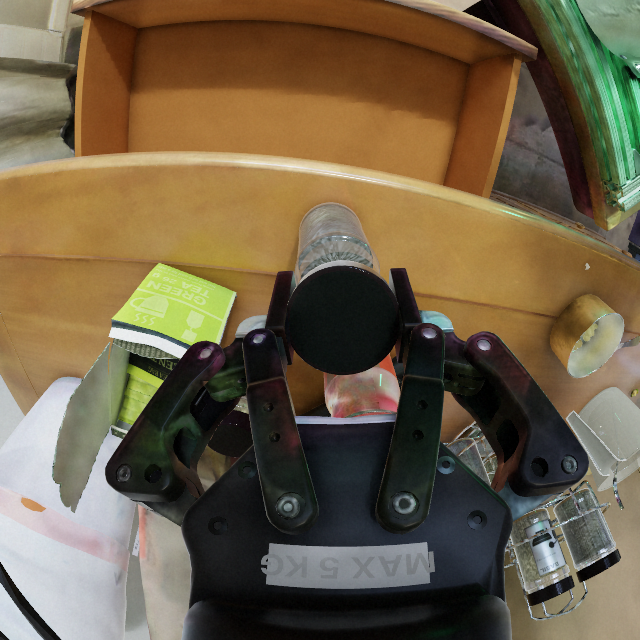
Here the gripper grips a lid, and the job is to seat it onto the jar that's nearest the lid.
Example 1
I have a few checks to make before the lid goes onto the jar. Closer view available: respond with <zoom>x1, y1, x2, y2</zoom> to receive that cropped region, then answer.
<zoom>200, 180, 440, 420</zoom>
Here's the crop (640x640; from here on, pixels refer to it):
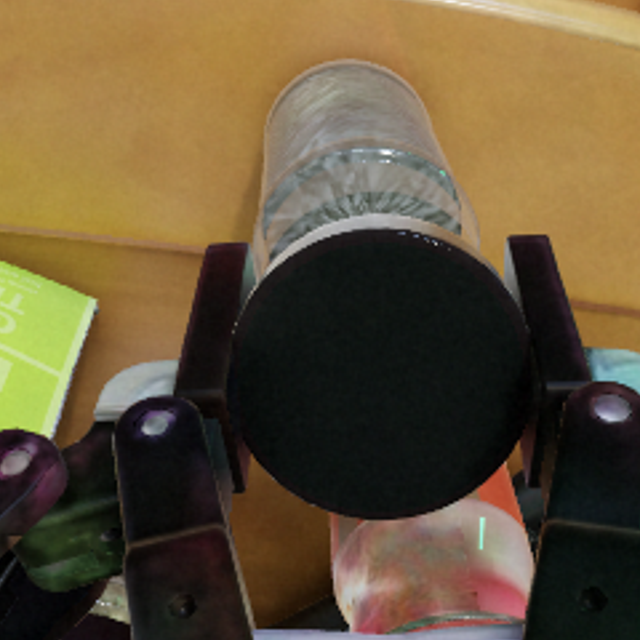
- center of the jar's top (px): [368, 259]
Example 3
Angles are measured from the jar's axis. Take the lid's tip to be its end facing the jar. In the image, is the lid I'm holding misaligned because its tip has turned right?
Yes
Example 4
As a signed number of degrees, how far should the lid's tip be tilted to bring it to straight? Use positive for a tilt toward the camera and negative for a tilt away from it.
+16°
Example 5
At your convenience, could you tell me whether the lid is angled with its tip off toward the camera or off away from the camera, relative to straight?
Away
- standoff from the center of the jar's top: 33.9 mm
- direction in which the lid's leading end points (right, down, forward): [0.07, -0.33, 0.94]
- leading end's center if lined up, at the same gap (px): [384, 356]
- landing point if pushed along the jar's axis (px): [365, 259]
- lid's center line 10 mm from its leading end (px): [381, 378]
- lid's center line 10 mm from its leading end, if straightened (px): [387, 394]
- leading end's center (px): [381, 356]
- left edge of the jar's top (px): [254, 278]
